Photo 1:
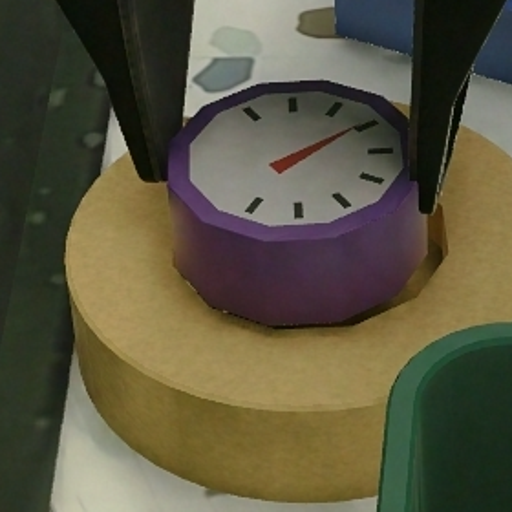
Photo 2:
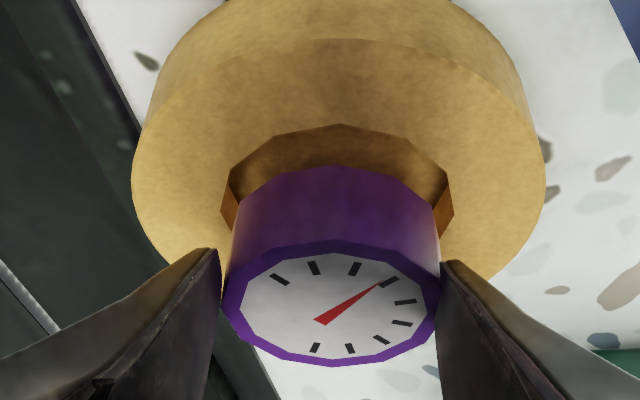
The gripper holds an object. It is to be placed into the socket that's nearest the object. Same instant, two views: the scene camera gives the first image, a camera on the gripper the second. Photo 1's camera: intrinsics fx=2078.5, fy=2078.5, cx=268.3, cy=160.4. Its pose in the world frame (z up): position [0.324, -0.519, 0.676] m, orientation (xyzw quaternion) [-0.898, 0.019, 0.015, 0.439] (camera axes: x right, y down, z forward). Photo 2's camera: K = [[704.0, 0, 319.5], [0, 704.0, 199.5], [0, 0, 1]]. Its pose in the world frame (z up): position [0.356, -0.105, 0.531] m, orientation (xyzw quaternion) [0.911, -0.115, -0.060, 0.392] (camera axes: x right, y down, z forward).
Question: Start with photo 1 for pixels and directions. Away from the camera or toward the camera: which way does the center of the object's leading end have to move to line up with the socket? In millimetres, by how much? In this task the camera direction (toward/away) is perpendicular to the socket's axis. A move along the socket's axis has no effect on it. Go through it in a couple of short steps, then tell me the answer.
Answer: Photo 1: leading end at (300, 240), socket at (309, 235)
Photo 2: leading end at (334, 237), socket at (336, 213)
Let g be the gap along the axis, d the offset away from photo 1's camera, and s the offset to the right in photo 1
s ≈ -1.7 mm
In photo 1 it looks -0.8 mm out along the axis: 0.77 g + 0.64 d = -0.8
In photo 2 it looks 5.6 mm out along the axis: 0.74 g - 0.65 d - 0.16 s = 5.6
Solving: g = 3.0 mm, d = -4.8 mm
=> away, 4.8 mm
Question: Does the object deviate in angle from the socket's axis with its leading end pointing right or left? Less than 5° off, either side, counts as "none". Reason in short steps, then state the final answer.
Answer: Leading end at (300, 240)
20 mm back along its center line: (295, 155)
If it were straight, that would be at (296, 155)
The difference has a component of 1.2 px left
At about 5.58 px/mm, that's 1.2 / 5.58 = 0.2 mm
Its back end leans asin(0.2 / 20) = 1° that way, so its leading end points right
=> none
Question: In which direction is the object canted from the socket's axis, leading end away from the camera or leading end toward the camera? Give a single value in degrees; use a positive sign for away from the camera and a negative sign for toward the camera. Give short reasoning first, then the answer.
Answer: If it were straight, the object would be seen about 50° from end-on
It's seen about 49° from end-on
Its back end leans 50 - 49 = 1° toward the camera, so its leading end points away from the camera
=> +1
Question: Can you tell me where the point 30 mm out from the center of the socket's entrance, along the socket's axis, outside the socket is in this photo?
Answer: (304, 107)
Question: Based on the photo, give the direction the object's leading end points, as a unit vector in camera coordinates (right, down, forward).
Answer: [0.05, 0.78, 0.62]
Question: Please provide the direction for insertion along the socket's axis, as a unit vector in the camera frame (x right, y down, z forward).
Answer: [0.04, 0.79, 0.61]
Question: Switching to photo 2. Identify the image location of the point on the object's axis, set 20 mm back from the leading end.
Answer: (333, 311)
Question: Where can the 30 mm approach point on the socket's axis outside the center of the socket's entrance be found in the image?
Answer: (336, 325)
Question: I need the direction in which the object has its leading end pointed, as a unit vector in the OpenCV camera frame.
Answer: [0.03, -0.74, 0.68]
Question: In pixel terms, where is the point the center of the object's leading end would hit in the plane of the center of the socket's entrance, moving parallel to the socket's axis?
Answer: (334, 227)
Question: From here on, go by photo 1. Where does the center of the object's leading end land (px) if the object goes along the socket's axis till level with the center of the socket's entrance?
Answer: (300, 252)
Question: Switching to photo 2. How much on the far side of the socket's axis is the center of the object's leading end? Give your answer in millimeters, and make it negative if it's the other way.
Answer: +5.1
